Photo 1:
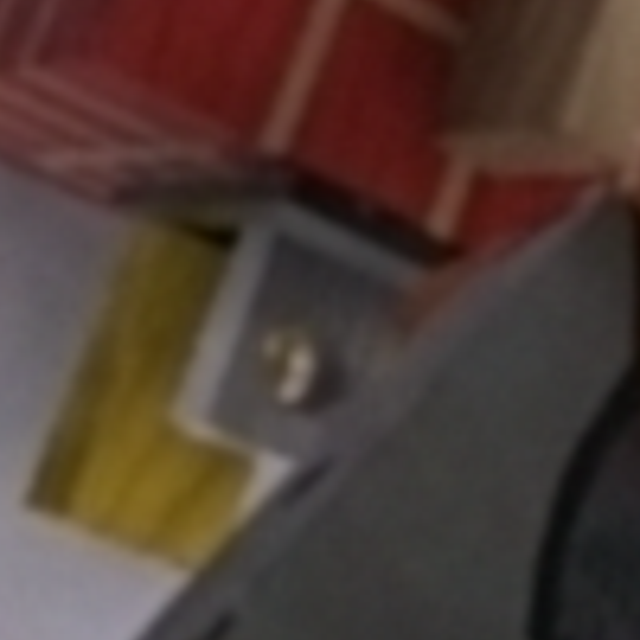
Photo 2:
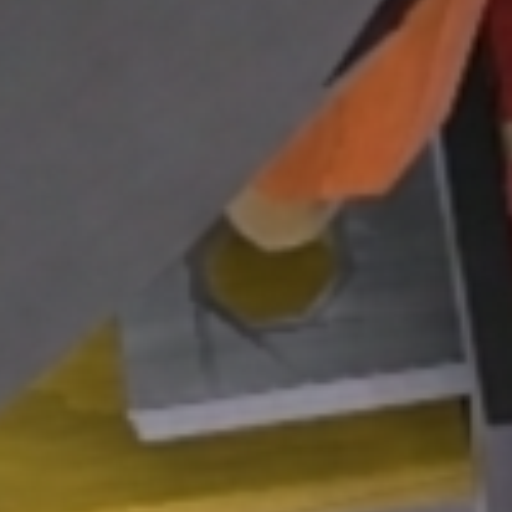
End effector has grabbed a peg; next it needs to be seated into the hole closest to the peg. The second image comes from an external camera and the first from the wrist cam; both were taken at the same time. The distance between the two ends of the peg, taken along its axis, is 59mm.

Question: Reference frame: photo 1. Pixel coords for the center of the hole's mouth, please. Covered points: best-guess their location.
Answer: (307, 367)

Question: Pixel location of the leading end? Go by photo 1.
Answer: (385, 373)

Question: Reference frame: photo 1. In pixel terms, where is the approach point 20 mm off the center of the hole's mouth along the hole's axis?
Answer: (421, 380)

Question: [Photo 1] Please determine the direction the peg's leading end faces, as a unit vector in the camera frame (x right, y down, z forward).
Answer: [-0.52, 0.22, 0.83]

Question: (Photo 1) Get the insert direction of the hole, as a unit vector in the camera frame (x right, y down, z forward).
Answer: [-0.58, -0.01, 0.82]

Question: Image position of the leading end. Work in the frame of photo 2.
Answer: (272, 222)

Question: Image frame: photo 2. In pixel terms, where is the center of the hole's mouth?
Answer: (267, 254)

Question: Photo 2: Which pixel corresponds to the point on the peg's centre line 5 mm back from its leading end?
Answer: (282, 180)

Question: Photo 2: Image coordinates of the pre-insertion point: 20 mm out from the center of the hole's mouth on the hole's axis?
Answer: (243, 144)

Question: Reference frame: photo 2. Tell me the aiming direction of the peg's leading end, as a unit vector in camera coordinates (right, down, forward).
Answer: [-0.16, 0.37, 0.91]

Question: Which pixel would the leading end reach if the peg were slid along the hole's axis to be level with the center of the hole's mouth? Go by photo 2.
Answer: (284, 279)

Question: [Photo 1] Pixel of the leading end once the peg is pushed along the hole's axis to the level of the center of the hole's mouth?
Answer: (324, 365)

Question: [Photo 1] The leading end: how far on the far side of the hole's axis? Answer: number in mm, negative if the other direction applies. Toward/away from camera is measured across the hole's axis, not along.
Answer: 1.7

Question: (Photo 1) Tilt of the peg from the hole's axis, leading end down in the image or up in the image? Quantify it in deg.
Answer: Can't tell exactly from this view: somewhere between 14° up and 26° down. A closer look or another angle would help.

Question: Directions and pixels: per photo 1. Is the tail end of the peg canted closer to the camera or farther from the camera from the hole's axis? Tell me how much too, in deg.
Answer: Unclear from this view: somewhere between 37° closer and 2° farther. A closer look or another angle would help.

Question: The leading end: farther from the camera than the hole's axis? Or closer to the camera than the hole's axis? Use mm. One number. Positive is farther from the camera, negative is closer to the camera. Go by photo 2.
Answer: -1.6

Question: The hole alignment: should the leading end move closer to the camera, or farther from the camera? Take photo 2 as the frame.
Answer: farther
